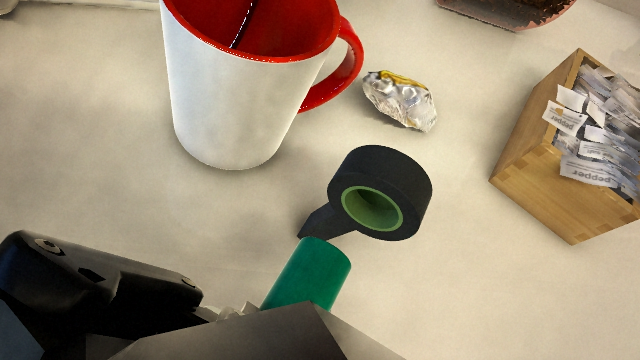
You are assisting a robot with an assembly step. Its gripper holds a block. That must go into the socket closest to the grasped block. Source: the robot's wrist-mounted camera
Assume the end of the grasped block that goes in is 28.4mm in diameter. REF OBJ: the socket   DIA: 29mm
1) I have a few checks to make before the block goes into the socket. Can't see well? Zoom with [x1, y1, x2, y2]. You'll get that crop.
[240, 120, 430, 310]
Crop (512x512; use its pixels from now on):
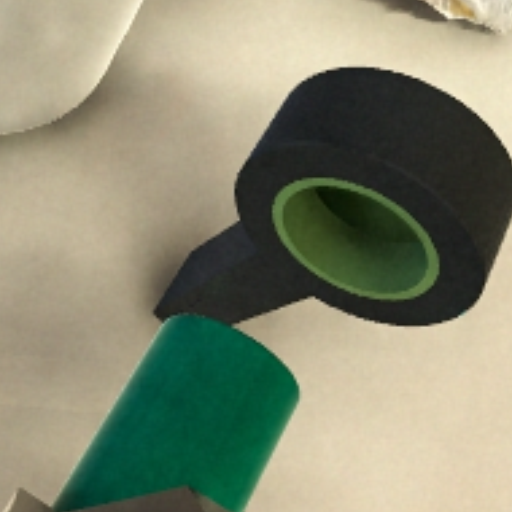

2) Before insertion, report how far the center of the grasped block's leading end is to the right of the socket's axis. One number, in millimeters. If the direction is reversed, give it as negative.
-9.3

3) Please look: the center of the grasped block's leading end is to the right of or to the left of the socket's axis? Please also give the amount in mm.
left, 9.3 mm

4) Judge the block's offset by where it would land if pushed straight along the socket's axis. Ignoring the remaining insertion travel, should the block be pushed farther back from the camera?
No.

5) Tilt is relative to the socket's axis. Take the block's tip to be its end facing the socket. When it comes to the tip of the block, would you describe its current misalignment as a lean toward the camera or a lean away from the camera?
Toward

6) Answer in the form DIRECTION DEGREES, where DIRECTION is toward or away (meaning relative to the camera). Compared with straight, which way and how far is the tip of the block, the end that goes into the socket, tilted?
toward 3.4

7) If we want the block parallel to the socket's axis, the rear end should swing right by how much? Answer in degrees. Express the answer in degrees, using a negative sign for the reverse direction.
0.3

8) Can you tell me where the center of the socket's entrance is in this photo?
(353, 241)

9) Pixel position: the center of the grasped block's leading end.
(231, 360)

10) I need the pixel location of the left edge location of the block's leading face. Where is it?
(163, 321)

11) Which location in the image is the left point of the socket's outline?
(284, 204)

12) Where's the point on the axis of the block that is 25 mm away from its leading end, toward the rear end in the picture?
(163, 481)

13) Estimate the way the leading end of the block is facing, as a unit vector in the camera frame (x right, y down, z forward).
[0.47, -0.72, 0.52]

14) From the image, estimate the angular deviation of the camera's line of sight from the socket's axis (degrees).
55.2 degrees

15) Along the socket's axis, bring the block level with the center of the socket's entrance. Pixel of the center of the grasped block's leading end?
(294, 247)

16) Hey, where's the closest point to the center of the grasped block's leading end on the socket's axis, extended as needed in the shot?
(291, 360)

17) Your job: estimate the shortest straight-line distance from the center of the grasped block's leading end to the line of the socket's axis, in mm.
14.7 mm
